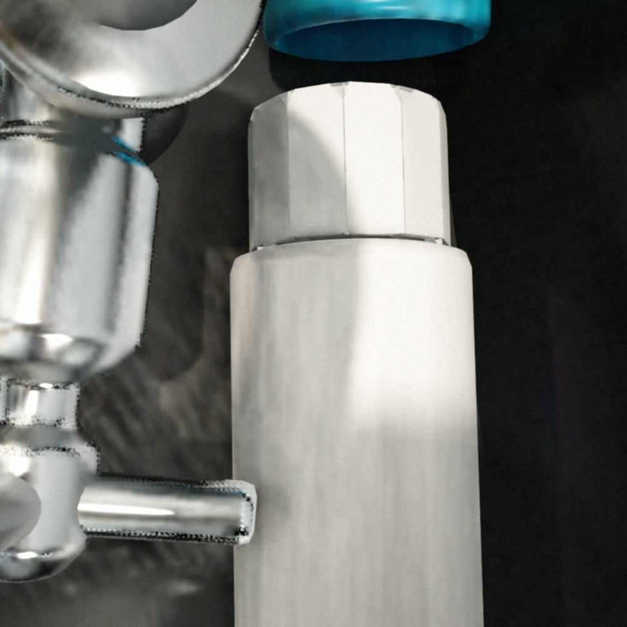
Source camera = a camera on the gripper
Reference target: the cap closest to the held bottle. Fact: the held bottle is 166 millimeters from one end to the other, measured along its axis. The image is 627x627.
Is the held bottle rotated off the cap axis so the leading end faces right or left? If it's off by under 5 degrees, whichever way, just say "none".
none
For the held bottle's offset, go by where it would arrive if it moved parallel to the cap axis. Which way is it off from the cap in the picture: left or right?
Left
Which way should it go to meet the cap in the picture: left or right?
Right
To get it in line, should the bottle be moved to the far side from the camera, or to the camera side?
To the far side from the camera, 7 mm.
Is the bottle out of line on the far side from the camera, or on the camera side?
On the camera side, 7 mm.
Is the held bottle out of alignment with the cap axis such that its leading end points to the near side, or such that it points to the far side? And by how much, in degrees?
15 degrees to the far side
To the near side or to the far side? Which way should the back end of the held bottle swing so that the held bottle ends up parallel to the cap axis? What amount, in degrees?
15 degrees to the far side
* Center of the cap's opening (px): x=375, y=42
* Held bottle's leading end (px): x=346, y=121
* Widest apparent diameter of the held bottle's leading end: 196 px
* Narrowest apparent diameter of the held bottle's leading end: 70 px
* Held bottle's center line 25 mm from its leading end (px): x=349, y=267
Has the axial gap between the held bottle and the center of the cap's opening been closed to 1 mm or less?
No
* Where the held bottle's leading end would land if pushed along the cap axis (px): x=345, y=33
